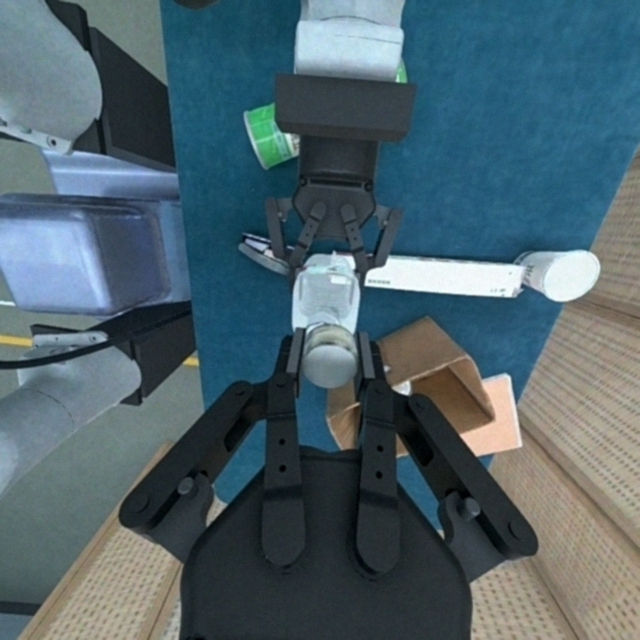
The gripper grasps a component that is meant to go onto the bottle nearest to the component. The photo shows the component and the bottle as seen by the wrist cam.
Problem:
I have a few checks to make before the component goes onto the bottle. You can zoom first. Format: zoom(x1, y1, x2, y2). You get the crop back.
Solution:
zoom(280, 280, 390, 390)
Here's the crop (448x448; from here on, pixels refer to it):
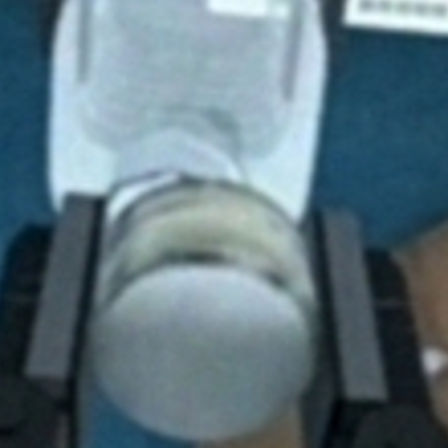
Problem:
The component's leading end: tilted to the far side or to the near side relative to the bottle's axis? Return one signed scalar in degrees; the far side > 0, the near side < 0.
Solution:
-3.0
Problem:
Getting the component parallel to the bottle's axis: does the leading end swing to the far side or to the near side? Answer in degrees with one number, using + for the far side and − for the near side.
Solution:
3.0
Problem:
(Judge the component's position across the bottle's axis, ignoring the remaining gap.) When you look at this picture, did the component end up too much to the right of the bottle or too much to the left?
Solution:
right
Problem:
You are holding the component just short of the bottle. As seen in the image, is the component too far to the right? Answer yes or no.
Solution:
Yes
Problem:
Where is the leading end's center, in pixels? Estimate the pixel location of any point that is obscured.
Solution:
[202, 271]
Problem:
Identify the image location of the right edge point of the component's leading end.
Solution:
[308, 276]
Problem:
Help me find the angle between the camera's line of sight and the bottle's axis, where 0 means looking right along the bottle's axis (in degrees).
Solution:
26.0°
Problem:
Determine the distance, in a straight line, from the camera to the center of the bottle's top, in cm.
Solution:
16.6 cm
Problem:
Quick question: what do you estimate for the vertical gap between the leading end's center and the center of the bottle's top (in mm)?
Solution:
10 mm
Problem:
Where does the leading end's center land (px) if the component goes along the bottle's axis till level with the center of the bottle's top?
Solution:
[202, 242]
